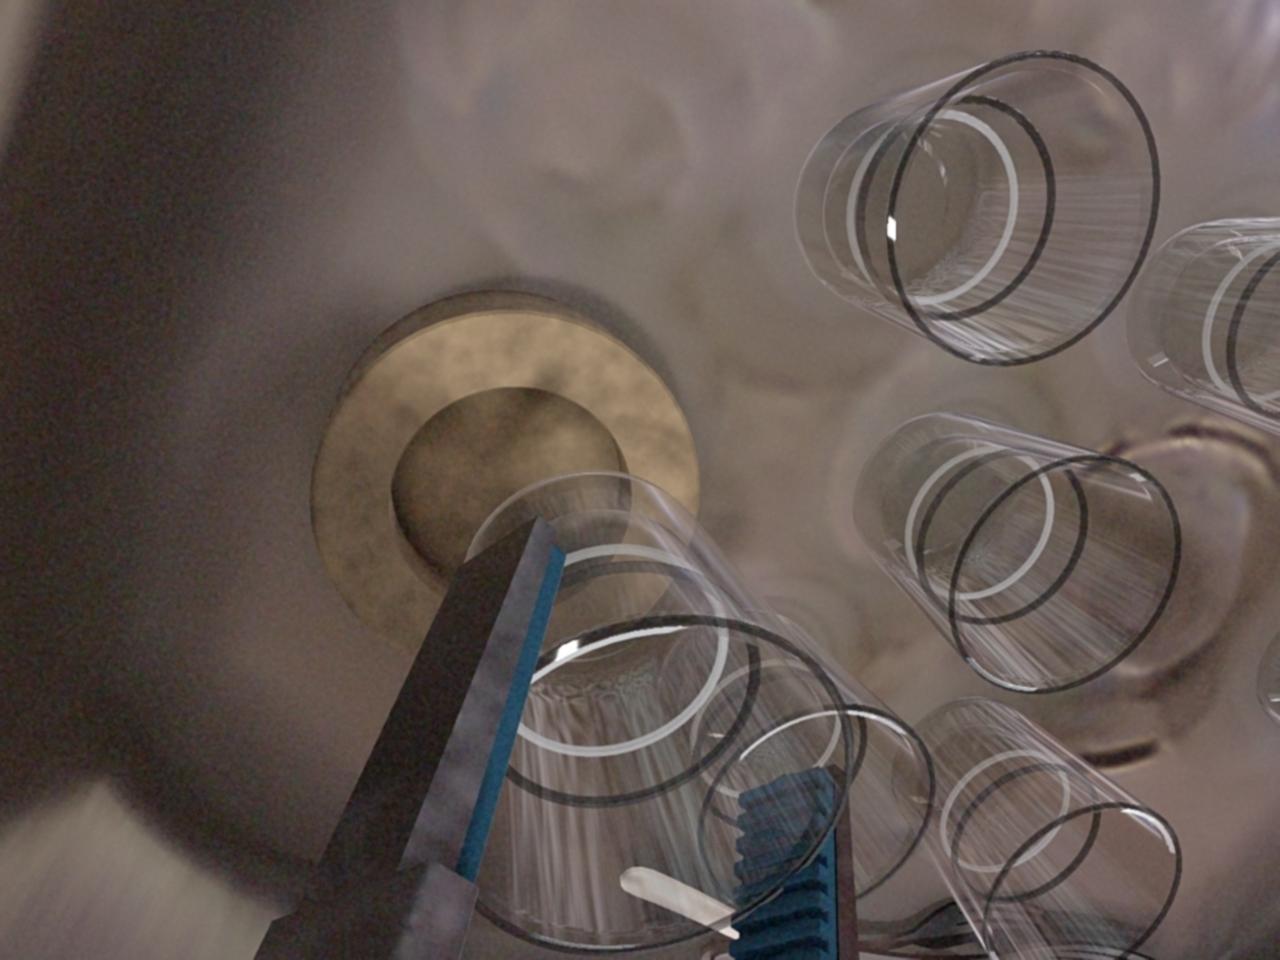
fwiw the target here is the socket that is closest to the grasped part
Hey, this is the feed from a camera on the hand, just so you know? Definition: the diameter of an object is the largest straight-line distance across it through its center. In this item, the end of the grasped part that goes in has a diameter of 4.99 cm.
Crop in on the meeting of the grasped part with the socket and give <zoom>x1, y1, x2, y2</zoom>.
<zoom>330, 190, 990, 850</zoom>
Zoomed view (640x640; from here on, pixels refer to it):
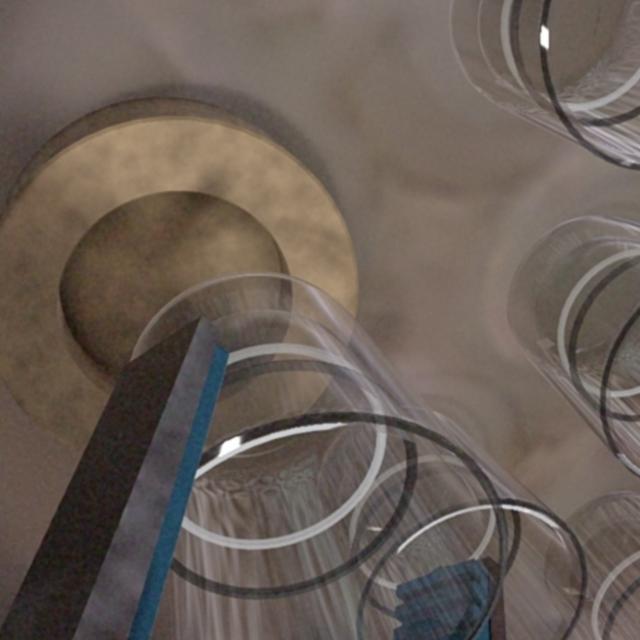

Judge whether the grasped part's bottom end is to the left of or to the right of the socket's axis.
Right

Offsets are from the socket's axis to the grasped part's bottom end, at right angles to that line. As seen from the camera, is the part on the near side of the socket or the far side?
far

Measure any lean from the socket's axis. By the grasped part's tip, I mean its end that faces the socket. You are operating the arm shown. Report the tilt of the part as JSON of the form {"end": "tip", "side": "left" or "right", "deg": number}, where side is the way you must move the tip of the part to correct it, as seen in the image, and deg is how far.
{"end": "tip", "side": "left", "deg": 2.0}

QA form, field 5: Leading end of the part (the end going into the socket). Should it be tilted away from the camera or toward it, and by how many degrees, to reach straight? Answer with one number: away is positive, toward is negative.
5.0°
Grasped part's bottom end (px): (247, 377)
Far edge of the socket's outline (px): (213, 404)
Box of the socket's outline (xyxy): [57, 190, 292, 411]
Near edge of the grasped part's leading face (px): (213, 274)
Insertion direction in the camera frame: [-0.22, -0.31, 0.93]
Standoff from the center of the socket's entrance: 24.6 mm
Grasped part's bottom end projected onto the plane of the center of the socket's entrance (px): (229, 332)
